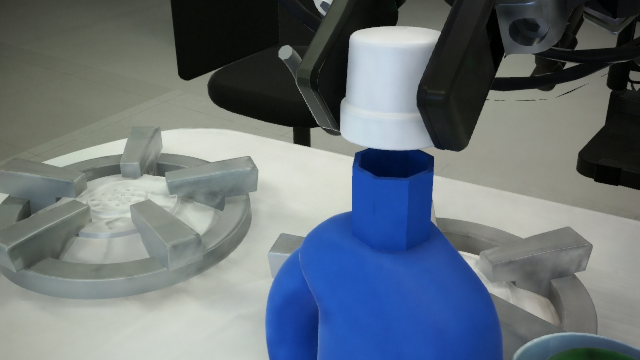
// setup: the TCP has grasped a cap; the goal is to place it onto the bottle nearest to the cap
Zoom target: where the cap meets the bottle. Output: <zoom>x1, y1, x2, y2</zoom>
<zoom>300, 10, 550, 260</zoom>
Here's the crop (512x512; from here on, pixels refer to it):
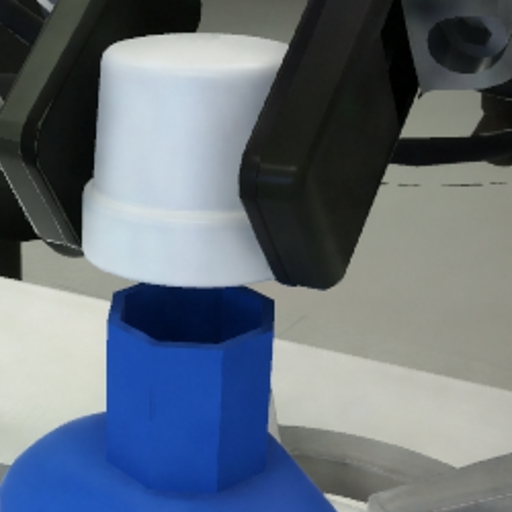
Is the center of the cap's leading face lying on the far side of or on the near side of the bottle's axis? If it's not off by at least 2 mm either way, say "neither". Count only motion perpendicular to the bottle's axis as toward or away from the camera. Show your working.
Bottom at (194, 252), bottle at (191, 310)
Gap along the axis ≈ 7.3 mm
Pushed straight on, it lands at (192, 310)
Its miss has a component of 0.3 px to the far side
Scale that way ≈ 3.83 px/mm
Offset = 0.3 / 3.83 = 0.1 mm
Answer: neither
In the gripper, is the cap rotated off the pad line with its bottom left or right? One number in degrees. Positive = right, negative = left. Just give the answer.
1
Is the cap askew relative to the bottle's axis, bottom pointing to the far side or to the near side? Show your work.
If it were straight, the cap would be seen about 66° from end-on
It's seen about 72° from end-on
Its tail end leans 72 - 66 = 6° to the far side, so its bottom points to the near side
Answer: Near side
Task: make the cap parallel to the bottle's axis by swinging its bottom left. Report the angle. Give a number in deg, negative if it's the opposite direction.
0
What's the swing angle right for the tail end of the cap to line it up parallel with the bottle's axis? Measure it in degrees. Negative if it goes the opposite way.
0
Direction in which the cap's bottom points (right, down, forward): [0.01, 0.93, 0.36]
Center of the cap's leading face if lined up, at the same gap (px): (193, 252)
